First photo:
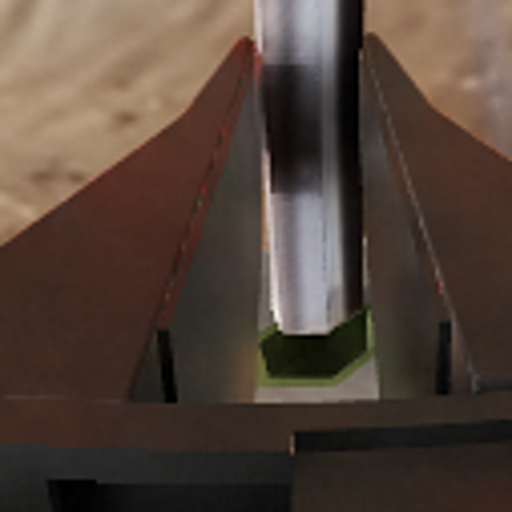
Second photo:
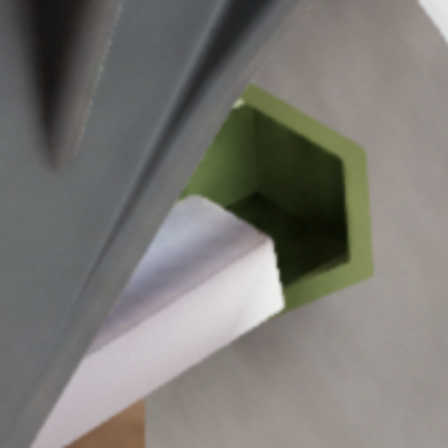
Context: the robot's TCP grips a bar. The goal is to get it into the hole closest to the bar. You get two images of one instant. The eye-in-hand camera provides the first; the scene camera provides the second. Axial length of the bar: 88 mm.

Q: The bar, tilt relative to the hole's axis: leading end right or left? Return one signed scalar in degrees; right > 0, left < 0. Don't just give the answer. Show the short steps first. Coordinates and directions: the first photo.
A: Leading end at [318, 314]
50 mm back along its center line: [306, 25]
If it were straight, that would be at [308, 35]
The difference has a component of 2.2 px left
At about 7.93 px/mm, that's 2.2 / 7.93 = 0.3 mm
Its back end leans asin(0.3 / 50) = 0° that way
Final answer: 0
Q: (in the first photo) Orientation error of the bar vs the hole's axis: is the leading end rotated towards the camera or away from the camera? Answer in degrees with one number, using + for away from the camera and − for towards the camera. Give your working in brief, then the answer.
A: If it were straight, the bar would be seen about 44° from end-on
It's seen about 47° from end-on
Its back end leans 47 - 44 = 3° away from the camera, so its leading end points towards the camera
Final answer: -3
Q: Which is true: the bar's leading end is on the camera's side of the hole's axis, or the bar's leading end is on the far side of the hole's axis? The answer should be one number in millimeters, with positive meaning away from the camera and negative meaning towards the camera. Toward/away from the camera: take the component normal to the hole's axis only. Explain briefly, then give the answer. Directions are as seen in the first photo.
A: The first photo: leading end at [318, 314], hole at [318, 342]
The second photo: leading end at [217, 256], hole at [250, 201]
Let g be the gap along the axis, d the offset away from the first photo's camera, and s the offset to the right in the first photo
s ≈ 0.1 mm
In the first photo it looks 4.4 mm out along the axis: 0.67 g + 0.74 d = 4.4
In the second photo it looks 2.4 mm across the axis (down is positive): 0.71 d - 0.7 s = 2.4
Solving: g = 2.7 mm, d = 3.5 mm
Final answer: 3.5
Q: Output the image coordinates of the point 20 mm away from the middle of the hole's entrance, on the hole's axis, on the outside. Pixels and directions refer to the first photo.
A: [315, 247]
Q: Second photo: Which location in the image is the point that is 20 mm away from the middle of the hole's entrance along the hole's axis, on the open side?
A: [35, 310]
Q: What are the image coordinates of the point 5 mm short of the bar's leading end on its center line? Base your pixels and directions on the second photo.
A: [167, 286]
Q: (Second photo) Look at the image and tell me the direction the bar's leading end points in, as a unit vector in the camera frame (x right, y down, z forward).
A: [0.60, -0.44, 0.67]
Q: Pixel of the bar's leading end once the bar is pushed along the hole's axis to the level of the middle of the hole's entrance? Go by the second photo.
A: [245, 242]
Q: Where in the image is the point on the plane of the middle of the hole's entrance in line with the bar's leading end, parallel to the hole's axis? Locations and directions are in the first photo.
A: [318, 326]
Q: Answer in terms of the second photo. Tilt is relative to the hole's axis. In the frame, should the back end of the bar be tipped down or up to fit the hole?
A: up
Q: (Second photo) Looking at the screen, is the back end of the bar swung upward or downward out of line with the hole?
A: downward
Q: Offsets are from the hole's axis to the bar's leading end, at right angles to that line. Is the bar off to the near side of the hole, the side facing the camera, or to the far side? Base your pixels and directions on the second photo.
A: far
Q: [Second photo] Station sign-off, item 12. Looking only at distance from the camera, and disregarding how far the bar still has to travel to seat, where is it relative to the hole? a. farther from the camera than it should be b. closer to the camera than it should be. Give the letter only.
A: a
